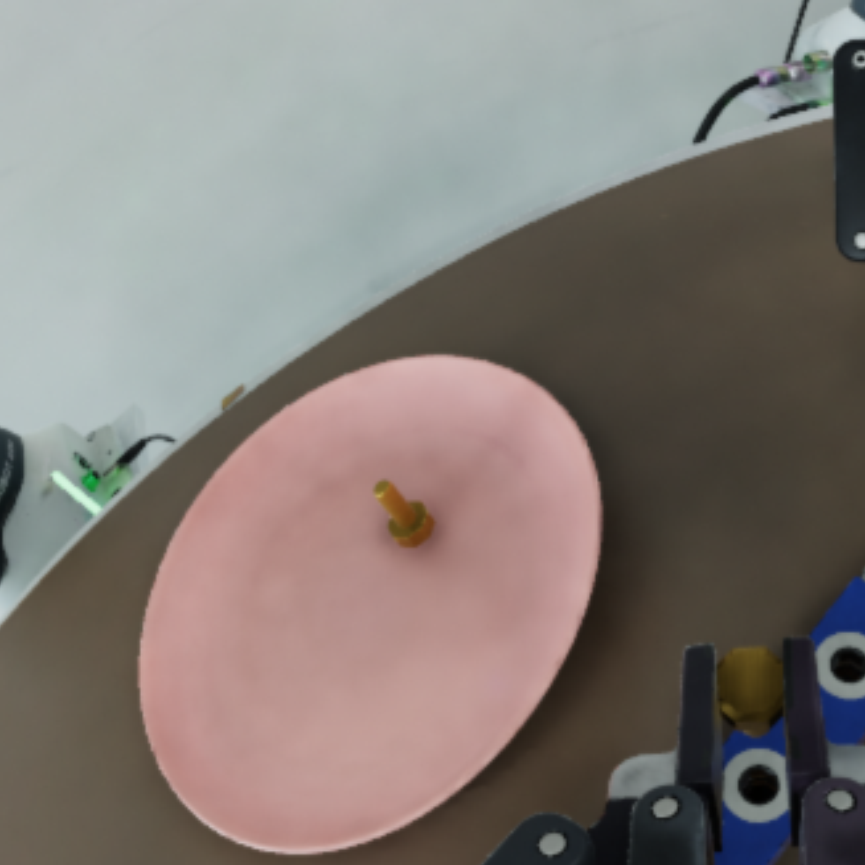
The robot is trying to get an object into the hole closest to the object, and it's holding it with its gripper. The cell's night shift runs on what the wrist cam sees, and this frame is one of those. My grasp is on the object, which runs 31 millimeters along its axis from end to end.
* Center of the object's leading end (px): (756, 723)
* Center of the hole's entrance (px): (758, 784)
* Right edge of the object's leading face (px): (772, 723)
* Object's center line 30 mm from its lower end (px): (750, 682)
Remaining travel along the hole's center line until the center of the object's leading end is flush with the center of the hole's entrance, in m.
Can't tell exactly from nearly end-on: probably 0.018 to 0.040 m. A side view would settle it.
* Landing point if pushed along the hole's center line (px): (760, 753)
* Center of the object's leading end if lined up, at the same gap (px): (754, 759)
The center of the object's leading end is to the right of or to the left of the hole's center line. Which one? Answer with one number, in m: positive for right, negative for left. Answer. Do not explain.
0.001
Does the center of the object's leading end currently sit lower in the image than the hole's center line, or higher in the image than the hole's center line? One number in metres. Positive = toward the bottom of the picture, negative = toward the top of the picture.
-0.009
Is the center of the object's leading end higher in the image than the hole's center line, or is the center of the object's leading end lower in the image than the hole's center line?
Higher
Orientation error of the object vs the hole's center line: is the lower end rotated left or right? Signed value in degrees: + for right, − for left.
0
